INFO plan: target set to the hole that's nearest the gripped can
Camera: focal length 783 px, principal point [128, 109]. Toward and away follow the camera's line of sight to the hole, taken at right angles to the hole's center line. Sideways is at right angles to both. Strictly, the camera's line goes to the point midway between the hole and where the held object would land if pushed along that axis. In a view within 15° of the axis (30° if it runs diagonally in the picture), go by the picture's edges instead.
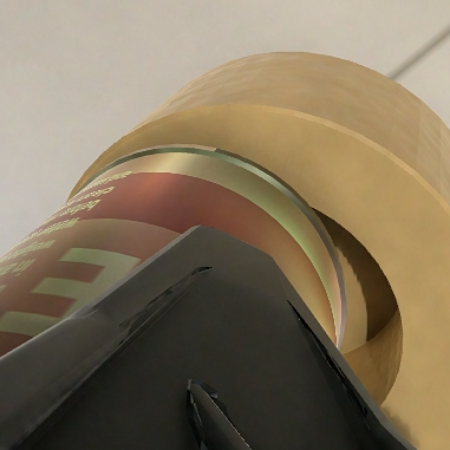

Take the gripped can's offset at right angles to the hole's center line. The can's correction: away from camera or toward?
Away from the camera.
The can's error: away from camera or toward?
Toward the camera.
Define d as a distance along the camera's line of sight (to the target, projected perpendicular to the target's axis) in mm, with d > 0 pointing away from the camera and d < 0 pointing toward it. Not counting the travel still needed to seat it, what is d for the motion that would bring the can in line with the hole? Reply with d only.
8.6
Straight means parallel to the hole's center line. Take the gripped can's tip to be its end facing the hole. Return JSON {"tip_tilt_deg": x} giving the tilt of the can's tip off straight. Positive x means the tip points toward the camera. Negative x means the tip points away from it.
{"tip_tilt_deg": -4}
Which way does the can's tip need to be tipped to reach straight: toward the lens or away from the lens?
Toward the lens, by 4°.
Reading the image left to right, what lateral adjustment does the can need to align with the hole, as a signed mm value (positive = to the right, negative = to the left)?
+12.6 mm
